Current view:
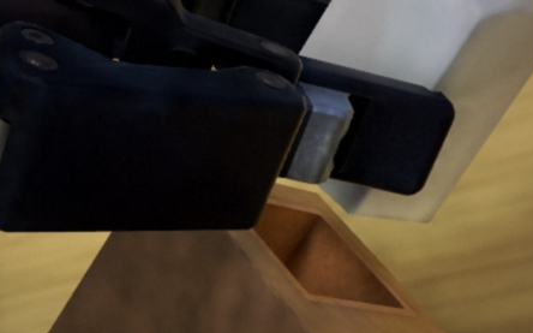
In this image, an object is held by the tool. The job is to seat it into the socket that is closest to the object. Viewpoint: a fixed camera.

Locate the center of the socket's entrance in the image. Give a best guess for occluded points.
(314,251)
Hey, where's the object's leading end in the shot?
(342,177)
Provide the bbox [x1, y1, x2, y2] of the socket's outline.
[222, 192, 406, 309]
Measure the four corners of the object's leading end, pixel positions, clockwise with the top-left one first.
(252,126), (335,142), (429,225), (349,216)
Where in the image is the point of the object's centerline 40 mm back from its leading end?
(437,30)
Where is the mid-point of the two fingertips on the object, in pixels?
(403,103)
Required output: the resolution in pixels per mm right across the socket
4.3
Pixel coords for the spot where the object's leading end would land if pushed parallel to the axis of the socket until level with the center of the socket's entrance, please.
(304,232)
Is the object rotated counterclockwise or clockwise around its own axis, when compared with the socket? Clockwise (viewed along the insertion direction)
counterclockwise
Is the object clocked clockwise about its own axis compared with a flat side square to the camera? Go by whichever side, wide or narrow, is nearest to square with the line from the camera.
yes
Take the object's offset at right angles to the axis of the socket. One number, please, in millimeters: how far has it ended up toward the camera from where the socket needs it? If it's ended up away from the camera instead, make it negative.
-7.0 mm
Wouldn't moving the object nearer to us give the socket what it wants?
Yes
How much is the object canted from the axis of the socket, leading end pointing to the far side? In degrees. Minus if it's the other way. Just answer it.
0
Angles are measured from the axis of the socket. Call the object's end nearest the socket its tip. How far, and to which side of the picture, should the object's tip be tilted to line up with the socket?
2° to the left
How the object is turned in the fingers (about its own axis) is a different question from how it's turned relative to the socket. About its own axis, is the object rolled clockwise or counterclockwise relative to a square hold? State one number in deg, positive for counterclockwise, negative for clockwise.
27
